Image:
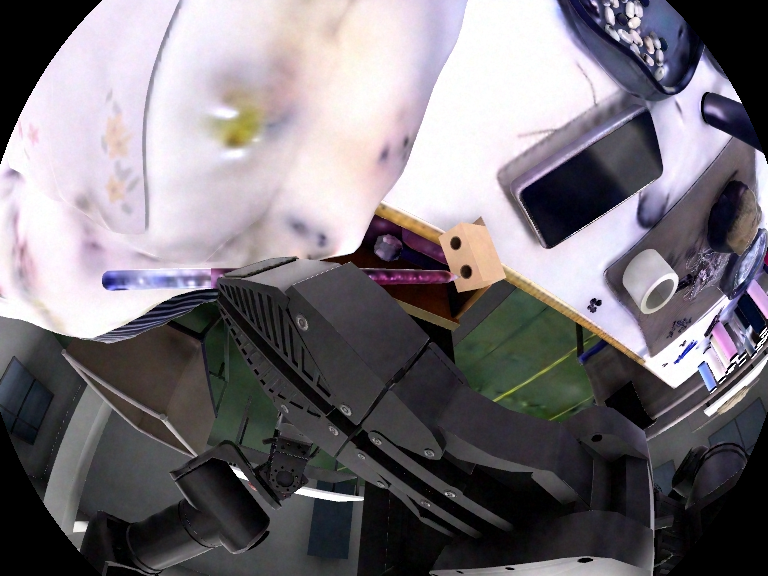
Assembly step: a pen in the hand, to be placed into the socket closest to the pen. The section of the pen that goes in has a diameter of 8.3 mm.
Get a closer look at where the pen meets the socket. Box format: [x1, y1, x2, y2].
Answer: [410, 220, 510, 320]
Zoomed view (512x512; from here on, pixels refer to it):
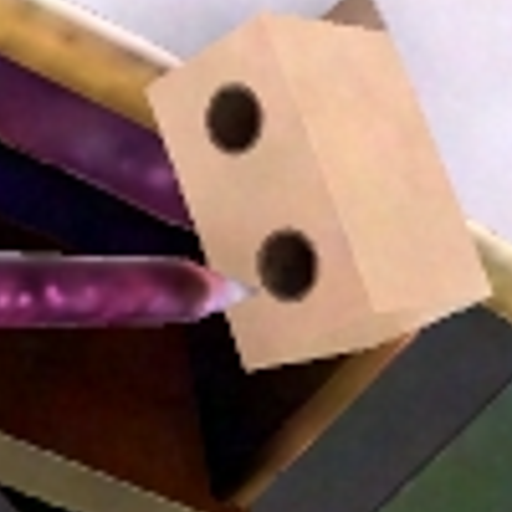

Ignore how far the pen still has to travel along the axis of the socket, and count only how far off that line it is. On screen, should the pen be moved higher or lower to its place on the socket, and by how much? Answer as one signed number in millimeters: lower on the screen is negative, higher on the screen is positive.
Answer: +3.1 mm

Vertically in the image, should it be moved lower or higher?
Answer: Higher

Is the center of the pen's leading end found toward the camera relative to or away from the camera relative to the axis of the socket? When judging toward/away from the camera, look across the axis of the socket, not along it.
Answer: Away

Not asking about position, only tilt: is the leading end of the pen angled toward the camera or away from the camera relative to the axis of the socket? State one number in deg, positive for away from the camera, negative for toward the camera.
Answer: -4

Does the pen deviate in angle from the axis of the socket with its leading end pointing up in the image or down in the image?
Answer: Down

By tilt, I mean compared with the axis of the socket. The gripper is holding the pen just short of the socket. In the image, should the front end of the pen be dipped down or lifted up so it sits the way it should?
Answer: up
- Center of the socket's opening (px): (288, 265)
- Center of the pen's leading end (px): (256, 291)
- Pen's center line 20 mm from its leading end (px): (156, 290)
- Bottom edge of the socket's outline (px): (291, 297)
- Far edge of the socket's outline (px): (262, 268)
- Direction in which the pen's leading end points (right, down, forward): [0.82, -0.02, 0.57]
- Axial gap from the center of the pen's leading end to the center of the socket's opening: 4.9 mm
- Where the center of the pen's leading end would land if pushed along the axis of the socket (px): (276, 289)
